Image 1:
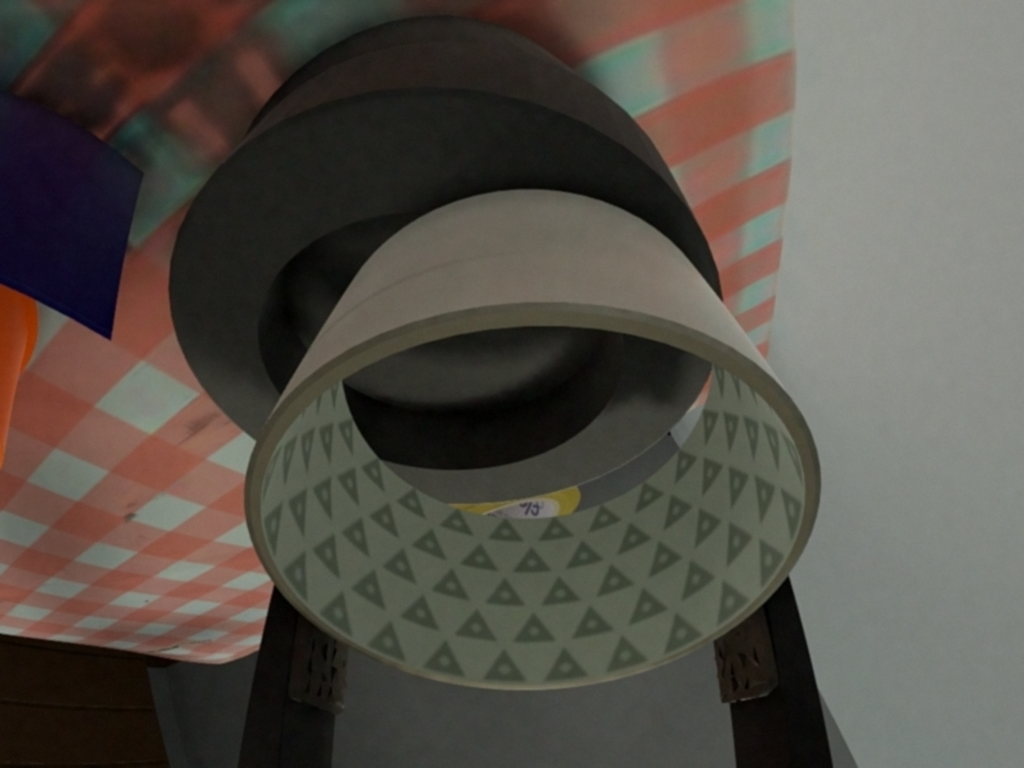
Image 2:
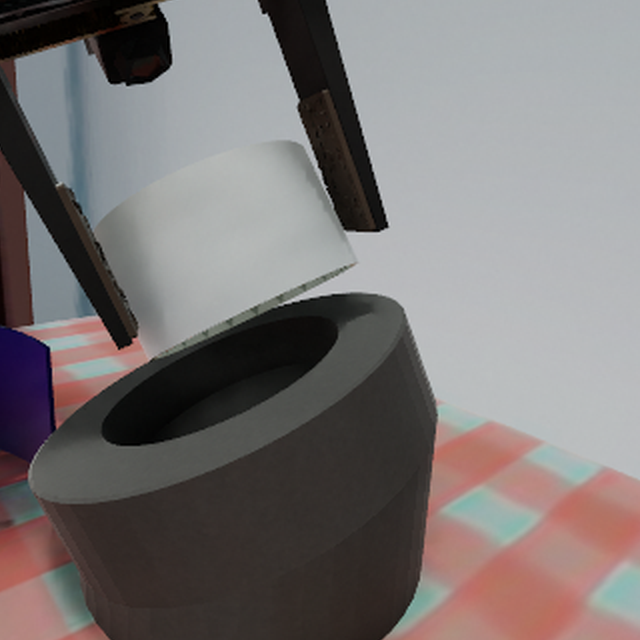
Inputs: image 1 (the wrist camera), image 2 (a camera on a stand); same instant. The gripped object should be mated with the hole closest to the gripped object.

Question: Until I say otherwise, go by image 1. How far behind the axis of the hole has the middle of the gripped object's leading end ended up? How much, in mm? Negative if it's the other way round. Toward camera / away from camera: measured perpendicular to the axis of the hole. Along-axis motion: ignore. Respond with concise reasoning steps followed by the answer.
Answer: Image 1: leading end at (528, 391), hole at (437, 373)
Image 2: leading end at (257, 311), hole at (222, 371)
Let g be the gap along the axis, d the offset away from image 1's camera, and s the offset to the right in image 1
s ≈ 19.3 mm
In image 1 it looks 1.6 mm out along the axis: 0.75 g + 0.66 d - 0.07 s = 1.6
In image 2 it looks 14.0 mm out along the axis: 0.96 g - 0.29 d - 0.01 s = 14.0
Solving: g = 12.0 mm, d = -9.2 mm
=> -9.2
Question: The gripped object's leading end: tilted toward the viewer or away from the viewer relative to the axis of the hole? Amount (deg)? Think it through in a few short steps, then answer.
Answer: If it were straight, the gripped object would be seen about 50° from end-on
It's seen about 35° from end-on
Its back end leans 50 - 35 = 15° toward the viewer, so its leading end points away from the viewer
=> away, 15°
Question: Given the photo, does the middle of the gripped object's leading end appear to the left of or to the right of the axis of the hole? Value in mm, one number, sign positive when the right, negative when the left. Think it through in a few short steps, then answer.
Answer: Leading end at (528, 391), hole at (437, 373)
Gap along the axis ≈ 12.0 mm
Pushed straight in, it lands at (526, 347)
Its miss has a component of 87.9 px to the right
Scale that way ≈ 4.56 px/mm
Offset = 87.9 / 4.56 = 19.3 mm
=> 19.3
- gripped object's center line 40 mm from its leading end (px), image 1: (535, 552)
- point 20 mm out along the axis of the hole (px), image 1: (430, 446)
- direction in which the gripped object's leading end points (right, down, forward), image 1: [0.00, -0.56, 0.83]
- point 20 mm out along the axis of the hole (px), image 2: (198, 318)
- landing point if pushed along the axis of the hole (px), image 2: (269, 341)
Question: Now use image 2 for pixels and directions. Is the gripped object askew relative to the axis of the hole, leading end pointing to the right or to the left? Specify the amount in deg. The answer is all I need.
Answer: right, 2°
